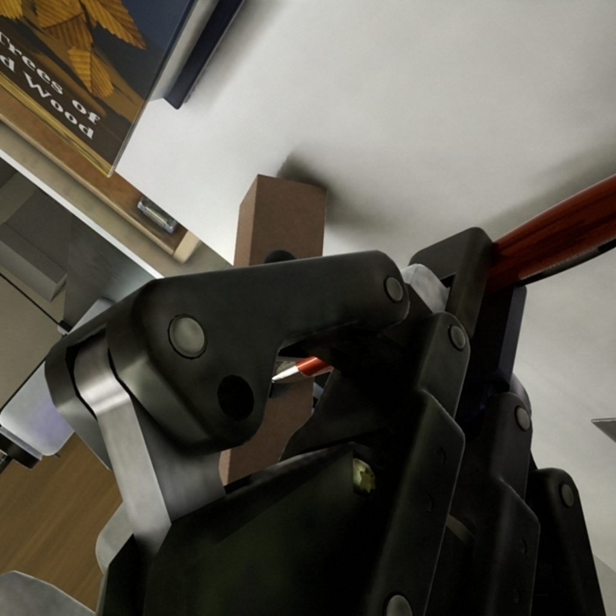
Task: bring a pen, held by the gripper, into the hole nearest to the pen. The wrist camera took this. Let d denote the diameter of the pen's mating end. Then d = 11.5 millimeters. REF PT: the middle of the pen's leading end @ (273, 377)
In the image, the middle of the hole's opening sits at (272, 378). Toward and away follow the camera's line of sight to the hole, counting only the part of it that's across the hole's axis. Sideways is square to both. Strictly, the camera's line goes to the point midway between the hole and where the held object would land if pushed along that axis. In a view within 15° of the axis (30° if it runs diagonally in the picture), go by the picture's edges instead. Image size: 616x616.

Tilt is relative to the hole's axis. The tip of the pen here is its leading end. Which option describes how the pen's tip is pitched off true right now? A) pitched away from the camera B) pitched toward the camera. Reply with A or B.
B
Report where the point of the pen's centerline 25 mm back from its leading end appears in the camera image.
(327, 349)
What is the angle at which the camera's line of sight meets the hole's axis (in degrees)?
17°
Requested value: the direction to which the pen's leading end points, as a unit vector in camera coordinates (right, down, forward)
[-0.68, 0.40, 0.61]
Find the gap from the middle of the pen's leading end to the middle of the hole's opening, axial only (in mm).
3.7 mm
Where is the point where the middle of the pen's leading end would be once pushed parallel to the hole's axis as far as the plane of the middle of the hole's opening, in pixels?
(270, 379)
